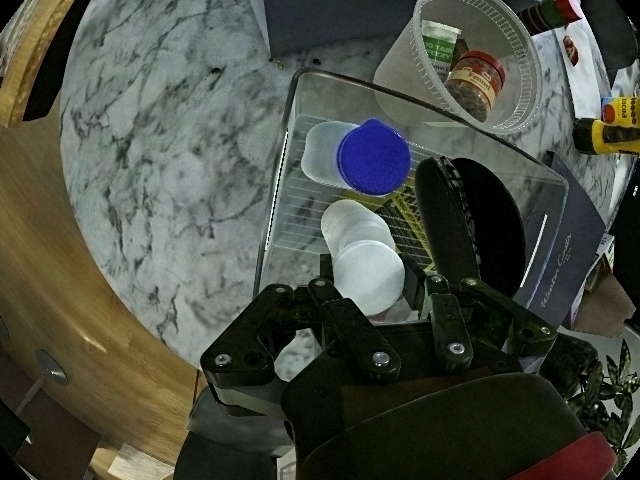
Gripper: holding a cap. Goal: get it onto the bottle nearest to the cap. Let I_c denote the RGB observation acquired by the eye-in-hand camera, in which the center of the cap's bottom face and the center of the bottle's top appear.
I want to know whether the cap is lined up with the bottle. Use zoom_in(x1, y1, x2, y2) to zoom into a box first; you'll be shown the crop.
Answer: zoom_in(280, 180, 440, 340)
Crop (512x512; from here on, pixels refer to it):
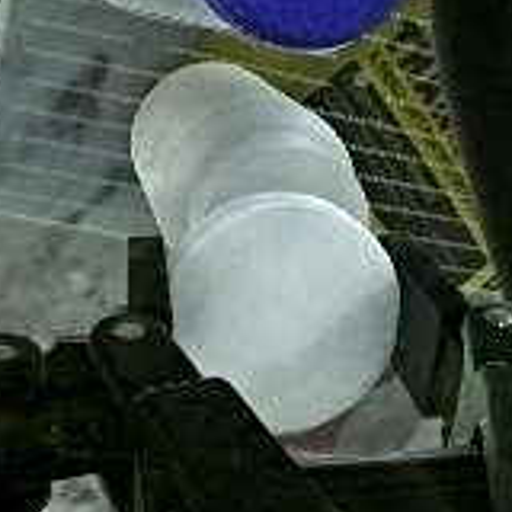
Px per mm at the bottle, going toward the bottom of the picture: 4.1
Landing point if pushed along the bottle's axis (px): [240, 253]
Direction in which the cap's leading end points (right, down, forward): [-0.02, -0.20, 0.98]
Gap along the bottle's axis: 28.5 mm
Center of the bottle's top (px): [287, 233]
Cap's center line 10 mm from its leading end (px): [283, 323]
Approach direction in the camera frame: [-0.11, -0.30, 0.95]
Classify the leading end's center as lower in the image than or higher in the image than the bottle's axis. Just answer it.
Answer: Lower
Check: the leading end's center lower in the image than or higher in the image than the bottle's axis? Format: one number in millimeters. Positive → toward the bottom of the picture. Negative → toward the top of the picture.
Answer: 4.4
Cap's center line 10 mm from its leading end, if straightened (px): [287, 327]
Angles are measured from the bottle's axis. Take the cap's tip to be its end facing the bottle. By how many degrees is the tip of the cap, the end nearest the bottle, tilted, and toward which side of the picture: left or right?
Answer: 5° to the right
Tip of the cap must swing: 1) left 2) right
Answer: 1
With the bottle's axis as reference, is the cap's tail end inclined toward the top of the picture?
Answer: Yes
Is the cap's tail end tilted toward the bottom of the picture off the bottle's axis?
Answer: No
